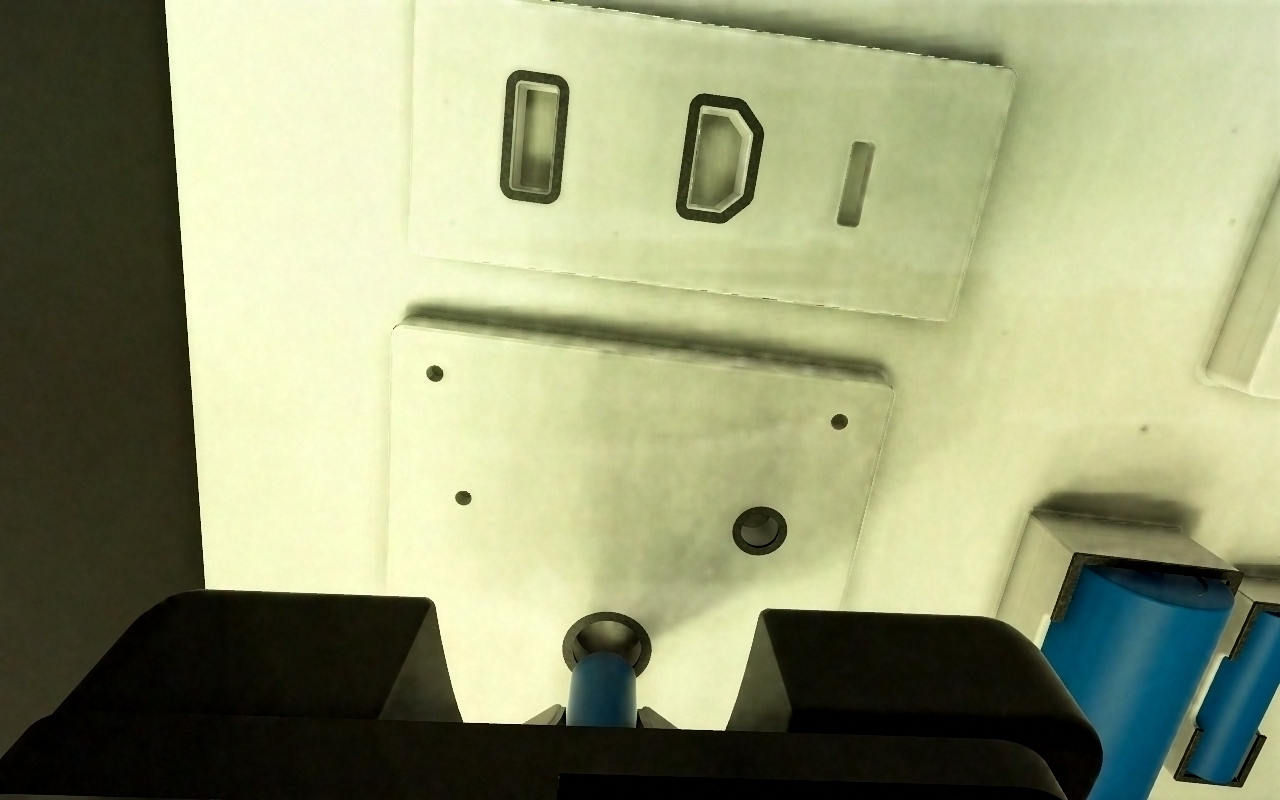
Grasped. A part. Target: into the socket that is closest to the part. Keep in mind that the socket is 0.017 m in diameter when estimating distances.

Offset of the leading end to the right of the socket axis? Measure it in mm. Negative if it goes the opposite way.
0
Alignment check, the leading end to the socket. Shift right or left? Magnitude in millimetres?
0 mm
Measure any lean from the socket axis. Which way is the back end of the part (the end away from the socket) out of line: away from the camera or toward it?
Toward it
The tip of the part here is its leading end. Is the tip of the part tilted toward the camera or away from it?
away
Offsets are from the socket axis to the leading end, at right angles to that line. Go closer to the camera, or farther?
Closer.
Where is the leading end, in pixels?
[603, 680]
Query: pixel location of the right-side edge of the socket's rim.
[641, 652]
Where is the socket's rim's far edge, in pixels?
[605, 678]
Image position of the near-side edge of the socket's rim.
[608, 620]
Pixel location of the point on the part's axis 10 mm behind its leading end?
[602, 704]
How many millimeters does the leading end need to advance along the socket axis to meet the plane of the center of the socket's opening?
4 mm
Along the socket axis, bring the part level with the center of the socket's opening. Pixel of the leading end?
[604, 668]
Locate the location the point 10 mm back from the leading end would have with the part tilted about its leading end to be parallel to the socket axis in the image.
[601, 709]
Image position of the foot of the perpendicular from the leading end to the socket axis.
[606, 661]
